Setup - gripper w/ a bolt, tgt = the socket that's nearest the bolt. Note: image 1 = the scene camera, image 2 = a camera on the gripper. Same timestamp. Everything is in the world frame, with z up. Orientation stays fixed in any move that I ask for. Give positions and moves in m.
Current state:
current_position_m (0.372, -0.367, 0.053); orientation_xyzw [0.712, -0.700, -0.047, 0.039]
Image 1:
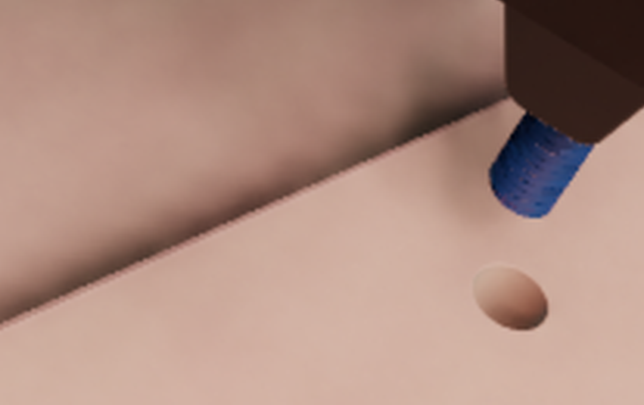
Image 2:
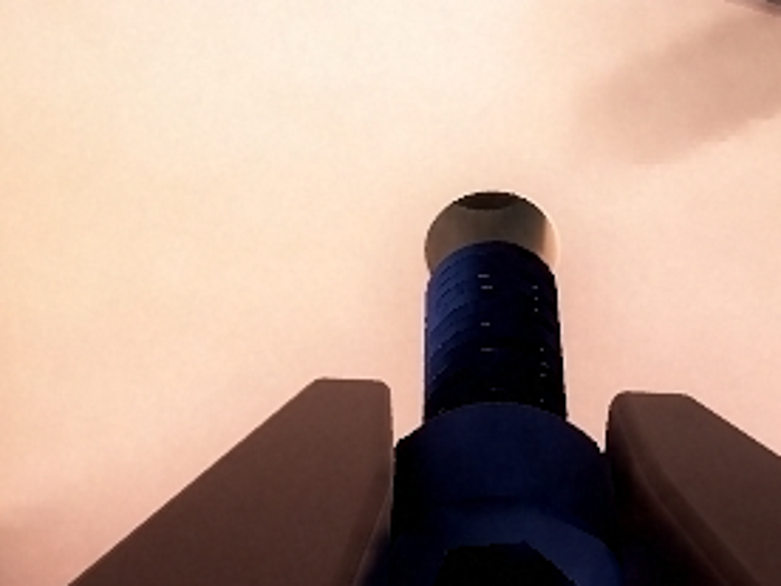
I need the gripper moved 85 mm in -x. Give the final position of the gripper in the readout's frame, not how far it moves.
(0.287, -0.367, 0.053)
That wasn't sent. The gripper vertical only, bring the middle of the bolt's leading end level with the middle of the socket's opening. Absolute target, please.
(0.372, -0.367, 0.038)
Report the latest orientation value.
[0.712, -0.700, -0.047, 0.039]
